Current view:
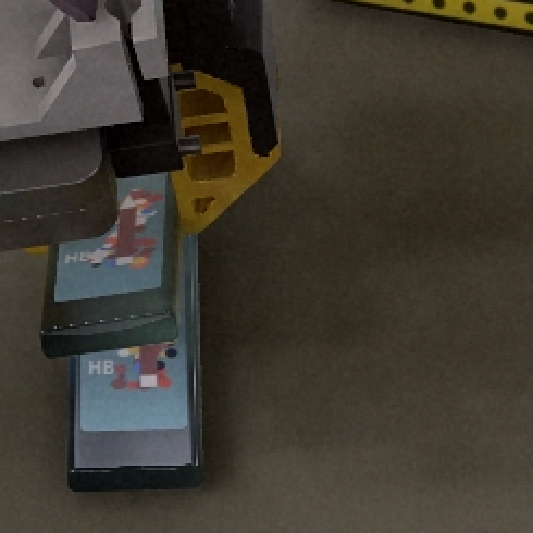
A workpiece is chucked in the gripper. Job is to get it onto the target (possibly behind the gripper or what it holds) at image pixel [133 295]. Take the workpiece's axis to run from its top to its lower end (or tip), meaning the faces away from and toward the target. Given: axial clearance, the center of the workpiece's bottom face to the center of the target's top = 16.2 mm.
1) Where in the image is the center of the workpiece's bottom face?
(120,236)
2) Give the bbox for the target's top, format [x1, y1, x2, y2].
[67, 134, 201, 470]
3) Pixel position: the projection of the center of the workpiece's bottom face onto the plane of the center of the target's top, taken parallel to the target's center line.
(122,286)
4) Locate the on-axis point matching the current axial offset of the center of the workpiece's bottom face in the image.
(130,244)
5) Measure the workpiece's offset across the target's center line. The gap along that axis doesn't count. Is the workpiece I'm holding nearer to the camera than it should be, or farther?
It's farther than it should be.
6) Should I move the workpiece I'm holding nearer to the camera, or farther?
I should move it nearer.
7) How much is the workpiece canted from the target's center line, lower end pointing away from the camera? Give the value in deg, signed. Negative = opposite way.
-16
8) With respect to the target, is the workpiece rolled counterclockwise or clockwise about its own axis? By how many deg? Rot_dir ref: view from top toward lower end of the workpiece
0°
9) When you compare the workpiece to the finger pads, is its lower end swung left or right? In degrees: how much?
Hard to tell from this view: probably between 10° left and 18° right. A closer look or another angle would help.
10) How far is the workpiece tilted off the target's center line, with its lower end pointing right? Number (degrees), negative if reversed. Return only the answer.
8
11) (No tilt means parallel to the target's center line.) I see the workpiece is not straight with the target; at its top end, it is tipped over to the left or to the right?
It is tipped to the left.
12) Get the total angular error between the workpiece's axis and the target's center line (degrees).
18°
